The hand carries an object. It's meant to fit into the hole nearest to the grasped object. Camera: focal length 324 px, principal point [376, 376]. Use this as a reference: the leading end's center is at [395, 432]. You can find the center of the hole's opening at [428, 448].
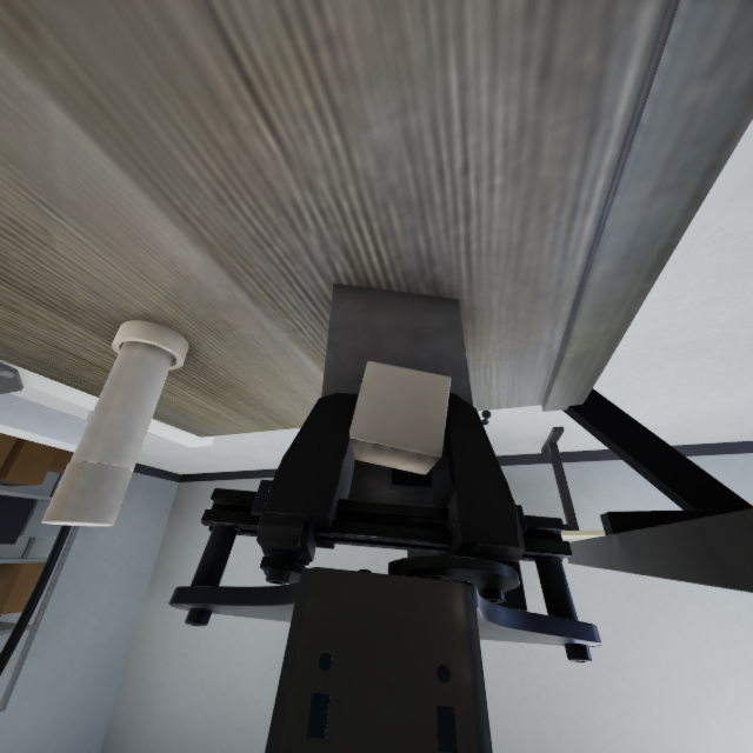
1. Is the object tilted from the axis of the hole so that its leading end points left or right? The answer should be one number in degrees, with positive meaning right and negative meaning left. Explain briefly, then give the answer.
Leading end at [395, 432]
30 mm back along its center line: [402, 405]
If it were straight, that would be at [414, 403]
The difference has a component of 11.7 px left
At about 3.01 px/mm, that's 11.7 / 3.01 = 3.9 mm
Its rear end leans asin(3.9 / 30) = 7° that way, so its leading end points right
Answer: 7

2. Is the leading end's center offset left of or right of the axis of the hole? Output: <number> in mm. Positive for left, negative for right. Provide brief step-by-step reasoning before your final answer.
Leading end at [395, 432], hole at [428, 448]
Gap along the axis ≈ 8.5 mm
Pushed straight in, it lands at [390, 439]
Its miss has a component of 37.3 px left
Scale that way ≈ 2.27 px/mm
Offset = 37.3 / 2.27 = 16.4 mm
Answer: 16.4

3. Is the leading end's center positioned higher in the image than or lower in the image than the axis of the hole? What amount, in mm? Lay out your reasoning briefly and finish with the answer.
Leading end at [395, 432], hole at [428, 448]
Gap along the axis ≈ 8.5 mm
Pushed straight in, it lands at [390, 439]
Its miss has a component of 8.0 px up in the image
Scale that way ≈ 2.28 px/mm
Offset = 8.0 / 2.28 = 3.5 mm
Answer: 3.5 mm higher

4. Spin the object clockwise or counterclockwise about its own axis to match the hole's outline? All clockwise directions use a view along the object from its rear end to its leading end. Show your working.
Across its leading end, its midline runs from [360, 425] to [430, 440]
Matched to the hole, that would run from [359, 431] to [431, 433]
So it's rolled about 11° clockwise
Answer: Counterclockwise
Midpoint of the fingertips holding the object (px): [396, 412]
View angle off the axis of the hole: 24°
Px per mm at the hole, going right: 2.2
